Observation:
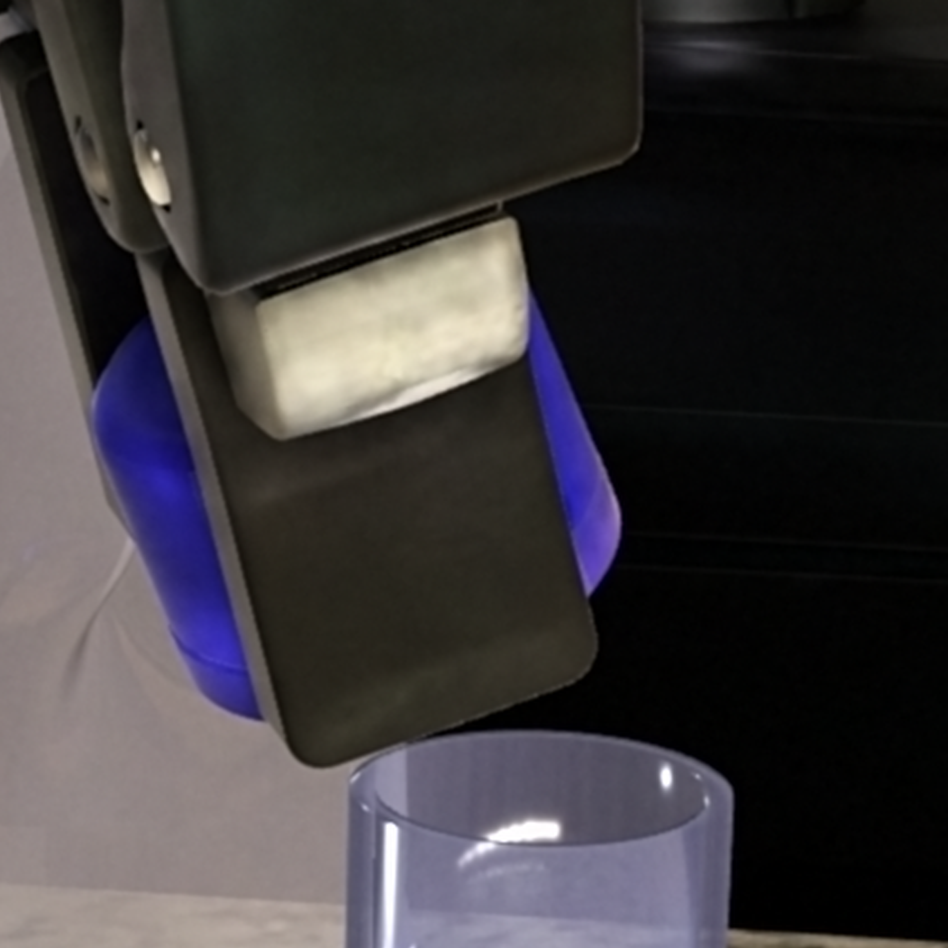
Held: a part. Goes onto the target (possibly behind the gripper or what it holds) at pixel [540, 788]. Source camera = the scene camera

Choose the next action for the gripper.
Tilt the part's tail end 21° right and 14° away from the camera, pivoting on its bottom. Shift the part 9 mm right and 14 mm towards the camera. Then slide it straight on.
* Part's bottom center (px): (403, 589)
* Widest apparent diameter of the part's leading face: 460 px
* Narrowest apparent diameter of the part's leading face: 221 px
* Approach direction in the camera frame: [-0.04, 0.94, 0.35]
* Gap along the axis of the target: 9 mm
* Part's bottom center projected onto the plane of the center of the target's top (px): (400, 719)
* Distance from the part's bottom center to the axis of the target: 17 mm
